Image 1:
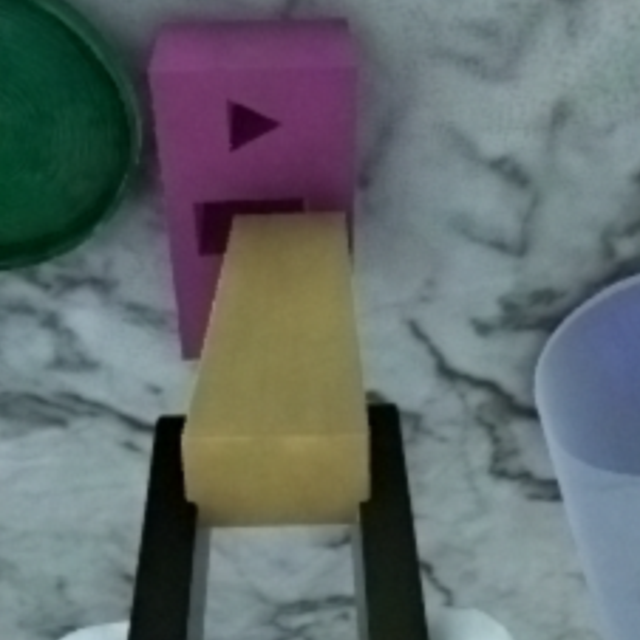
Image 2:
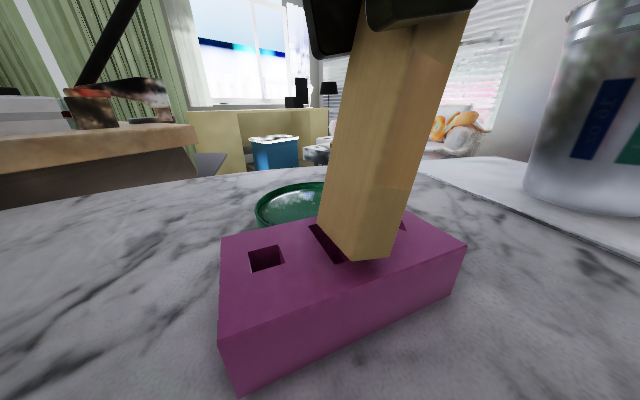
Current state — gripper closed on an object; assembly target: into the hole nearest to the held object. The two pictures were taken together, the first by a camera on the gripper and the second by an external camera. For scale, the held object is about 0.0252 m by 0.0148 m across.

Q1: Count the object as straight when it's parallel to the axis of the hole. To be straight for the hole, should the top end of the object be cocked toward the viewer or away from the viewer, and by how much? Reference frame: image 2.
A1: Toward the viewer, 9.7°
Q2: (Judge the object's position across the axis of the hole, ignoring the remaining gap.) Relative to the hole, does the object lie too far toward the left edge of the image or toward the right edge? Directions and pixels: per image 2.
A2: It lies too far toward the right edge.
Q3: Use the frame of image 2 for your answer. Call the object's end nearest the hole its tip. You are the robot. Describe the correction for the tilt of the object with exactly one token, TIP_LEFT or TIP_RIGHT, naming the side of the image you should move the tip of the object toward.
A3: TIP_RIGHT
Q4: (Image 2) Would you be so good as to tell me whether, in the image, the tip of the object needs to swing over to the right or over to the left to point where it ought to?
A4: It needs to swing 10.7° over to the right.
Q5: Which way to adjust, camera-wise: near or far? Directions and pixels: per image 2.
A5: Far.
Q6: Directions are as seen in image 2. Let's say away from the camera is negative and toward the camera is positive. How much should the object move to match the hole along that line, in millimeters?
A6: -8 mm
